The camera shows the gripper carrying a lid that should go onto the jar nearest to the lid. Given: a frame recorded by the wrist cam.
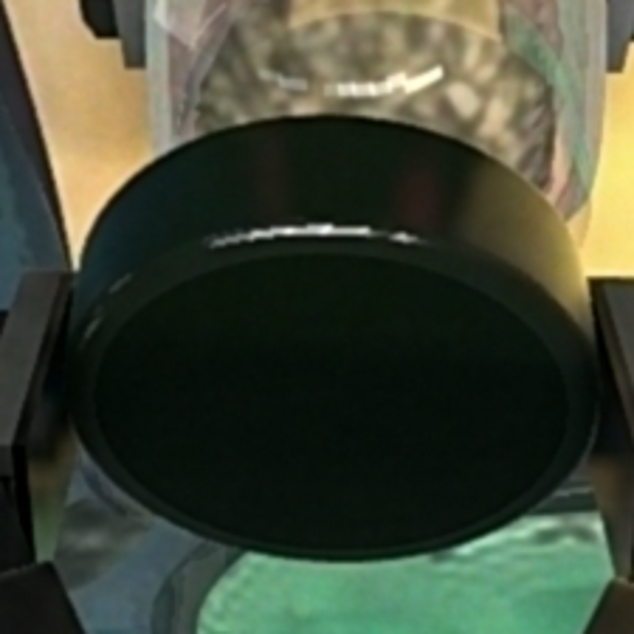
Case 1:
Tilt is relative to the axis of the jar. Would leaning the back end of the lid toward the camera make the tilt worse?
No
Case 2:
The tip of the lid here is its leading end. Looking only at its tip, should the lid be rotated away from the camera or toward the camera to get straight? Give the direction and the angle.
Away from the camera, 12.9°
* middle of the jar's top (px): (375, 159)
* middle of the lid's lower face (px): (328, 297)
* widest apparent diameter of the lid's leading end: 508 px
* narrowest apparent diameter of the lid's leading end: 340 px
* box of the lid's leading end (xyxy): [78, 110, 586, 452]
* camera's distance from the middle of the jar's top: 23.2 cm
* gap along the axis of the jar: 34 mm
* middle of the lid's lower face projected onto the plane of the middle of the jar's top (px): (329, 162)
